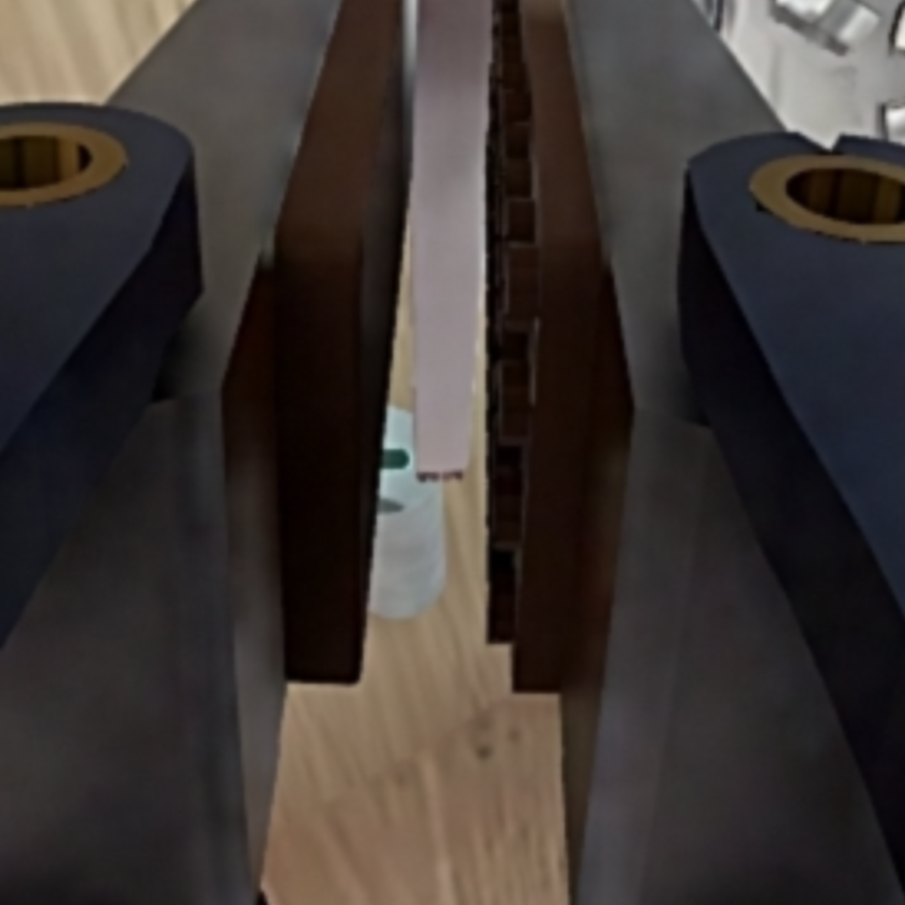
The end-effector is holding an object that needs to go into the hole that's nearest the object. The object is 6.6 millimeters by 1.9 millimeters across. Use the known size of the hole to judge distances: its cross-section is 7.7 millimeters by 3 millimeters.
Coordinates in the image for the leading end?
(440, 476)
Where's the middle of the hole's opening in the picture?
(381, 459)
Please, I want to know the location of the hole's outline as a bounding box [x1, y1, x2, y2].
[353, 448, 409, 470]
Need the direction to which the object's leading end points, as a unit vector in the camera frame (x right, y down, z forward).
[-0.04, 0.45, 0.89]
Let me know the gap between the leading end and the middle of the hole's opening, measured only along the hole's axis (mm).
17.8 mm
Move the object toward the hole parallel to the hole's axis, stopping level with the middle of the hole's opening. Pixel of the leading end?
(442, 523)
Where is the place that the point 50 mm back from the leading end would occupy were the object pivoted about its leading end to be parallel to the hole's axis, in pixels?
(433, 288)
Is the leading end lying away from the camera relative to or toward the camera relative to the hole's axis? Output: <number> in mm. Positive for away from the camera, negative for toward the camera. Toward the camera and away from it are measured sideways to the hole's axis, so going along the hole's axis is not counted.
-10.1
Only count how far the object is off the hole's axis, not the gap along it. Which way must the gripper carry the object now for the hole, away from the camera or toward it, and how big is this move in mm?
Away from the camera, 10.1 mm.
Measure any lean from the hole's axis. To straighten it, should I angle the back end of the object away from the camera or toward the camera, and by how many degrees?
Away from the camera, 2 degrees
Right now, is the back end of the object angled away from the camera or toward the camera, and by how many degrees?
Toward the camera, 2 degrees
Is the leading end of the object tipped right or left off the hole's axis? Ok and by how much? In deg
left, 1 degree
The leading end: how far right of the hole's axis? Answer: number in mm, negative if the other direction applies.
7.4
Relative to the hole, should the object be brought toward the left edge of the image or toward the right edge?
It should be brought toward the left edge.
